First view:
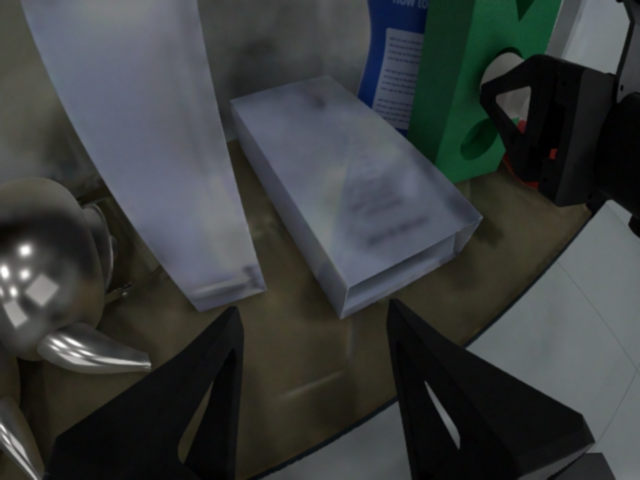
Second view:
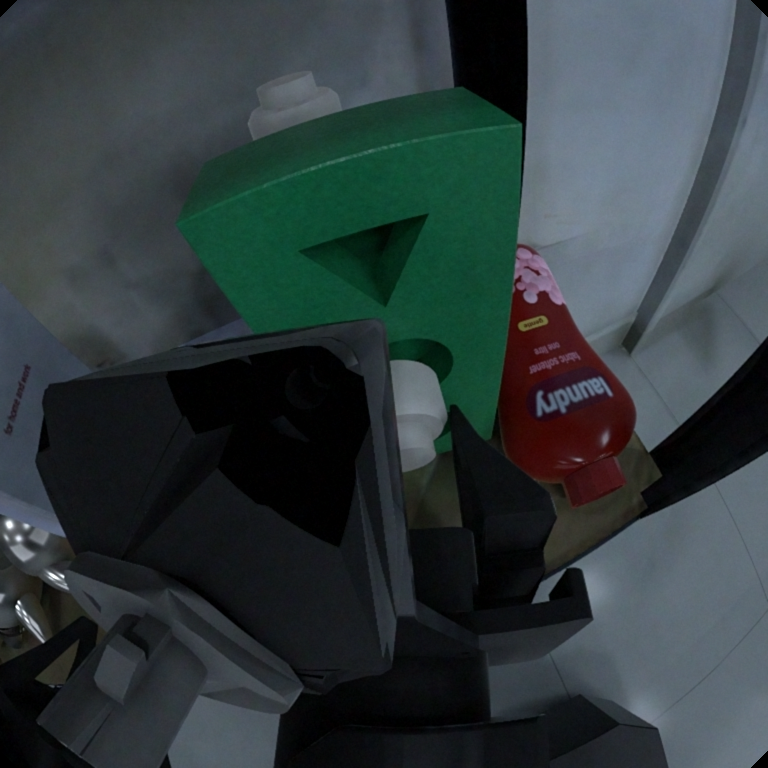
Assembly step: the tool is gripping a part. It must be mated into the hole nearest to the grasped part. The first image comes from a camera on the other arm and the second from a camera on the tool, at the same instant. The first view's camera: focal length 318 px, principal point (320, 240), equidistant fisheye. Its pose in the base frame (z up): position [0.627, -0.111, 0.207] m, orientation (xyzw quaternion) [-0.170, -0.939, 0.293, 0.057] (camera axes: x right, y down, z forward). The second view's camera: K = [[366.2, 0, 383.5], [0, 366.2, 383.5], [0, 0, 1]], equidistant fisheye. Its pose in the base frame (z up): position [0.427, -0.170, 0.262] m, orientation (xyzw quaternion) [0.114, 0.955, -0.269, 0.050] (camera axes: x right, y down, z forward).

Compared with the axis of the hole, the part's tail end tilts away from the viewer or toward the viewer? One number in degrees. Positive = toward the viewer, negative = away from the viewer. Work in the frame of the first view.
1
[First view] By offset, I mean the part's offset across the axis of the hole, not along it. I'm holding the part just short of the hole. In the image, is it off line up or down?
down
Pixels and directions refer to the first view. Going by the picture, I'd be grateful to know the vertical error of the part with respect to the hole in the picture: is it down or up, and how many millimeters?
Down, 4.9 mm
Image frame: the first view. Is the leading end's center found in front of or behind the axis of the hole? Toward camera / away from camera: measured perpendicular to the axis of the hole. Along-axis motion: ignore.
In front
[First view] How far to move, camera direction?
7.7 mm away from the camera.
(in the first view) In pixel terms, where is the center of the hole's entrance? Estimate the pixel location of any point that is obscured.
(503, 74)
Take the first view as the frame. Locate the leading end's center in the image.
(501, 80)
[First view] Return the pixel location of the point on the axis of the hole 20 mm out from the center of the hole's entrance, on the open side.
(521, 87)
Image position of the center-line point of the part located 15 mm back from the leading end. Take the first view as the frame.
(515, 90)
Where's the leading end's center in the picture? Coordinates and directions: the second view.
(388, 391)
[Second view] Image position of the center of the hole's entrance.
(404, 372)
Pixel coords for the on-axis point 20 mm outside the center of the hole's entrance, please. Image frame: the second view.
(415, 411)
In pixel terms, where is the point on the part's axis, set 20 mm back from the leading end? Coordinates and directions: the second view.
(397, 432)
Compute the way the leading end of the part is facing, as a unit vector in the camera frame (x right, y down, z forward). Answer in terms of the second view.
[-0.18, -0.83, 0.53]
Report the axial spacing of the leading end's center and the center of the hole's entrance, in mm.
6.7
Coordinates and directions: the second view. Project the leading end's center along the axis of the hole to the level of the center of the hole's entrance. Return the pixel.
(385, 379)
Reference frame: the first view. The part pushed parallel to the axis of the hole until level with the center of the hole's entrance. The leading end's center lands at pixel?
(495, 75)
